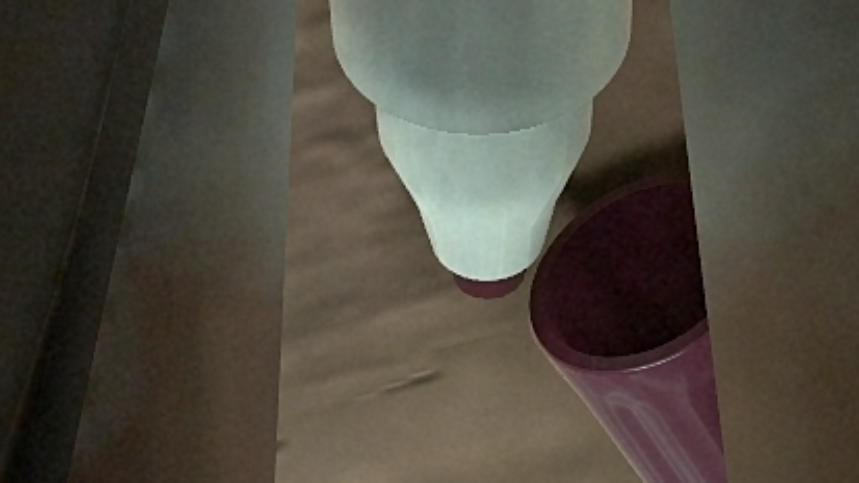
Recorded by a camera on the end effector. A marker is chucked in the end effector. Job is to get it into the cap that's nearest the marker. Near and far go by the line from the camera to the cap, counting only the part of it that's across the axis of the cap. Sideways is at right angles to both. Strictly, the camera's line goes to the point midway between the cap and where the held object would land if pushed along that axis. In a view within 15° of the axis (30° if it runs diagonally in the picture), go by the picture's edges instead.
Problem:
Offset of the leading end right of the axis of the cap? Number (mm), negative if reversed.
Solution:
-8.9
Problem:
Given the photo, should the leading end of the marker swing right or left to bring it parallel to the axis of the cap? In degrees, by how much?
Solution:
20.3° right
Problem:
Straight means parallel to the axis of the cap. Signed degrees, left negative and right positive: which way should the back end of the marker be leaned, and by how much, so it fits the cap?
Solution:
-20.3°
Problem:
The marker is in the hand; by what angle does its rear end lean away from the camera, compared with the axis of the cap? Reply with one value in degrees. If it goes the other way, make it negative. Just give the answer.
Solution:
-14.8
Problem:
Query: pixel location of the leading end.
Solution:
[489, 284]
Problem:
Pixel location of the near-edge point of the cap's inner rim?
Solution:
[688, 331]
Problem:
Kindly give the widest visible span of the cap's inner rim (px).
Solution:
219
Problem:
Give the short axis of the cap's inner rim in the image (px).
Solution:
148
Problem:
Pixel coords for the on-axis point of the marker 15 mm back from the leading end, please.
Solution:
[485, 131]
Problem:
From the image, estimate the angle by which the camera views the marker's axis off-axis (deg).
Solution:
38.1
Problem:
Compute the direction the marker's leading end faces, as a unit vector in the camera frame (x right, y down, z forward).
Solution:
[-0.06, 0.72, 0.69]
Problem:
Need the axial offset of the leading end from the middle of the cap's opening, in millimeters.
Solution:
2.7
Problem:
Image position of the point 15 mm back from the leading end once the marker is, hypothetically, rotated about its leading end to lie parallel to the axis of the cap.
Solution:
[384, 133]
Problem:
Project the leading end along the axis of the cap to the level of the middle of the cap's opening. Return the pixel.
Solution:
[507, 310]
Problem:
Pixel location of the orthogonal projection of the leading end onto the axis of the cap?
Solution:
[626, 241]
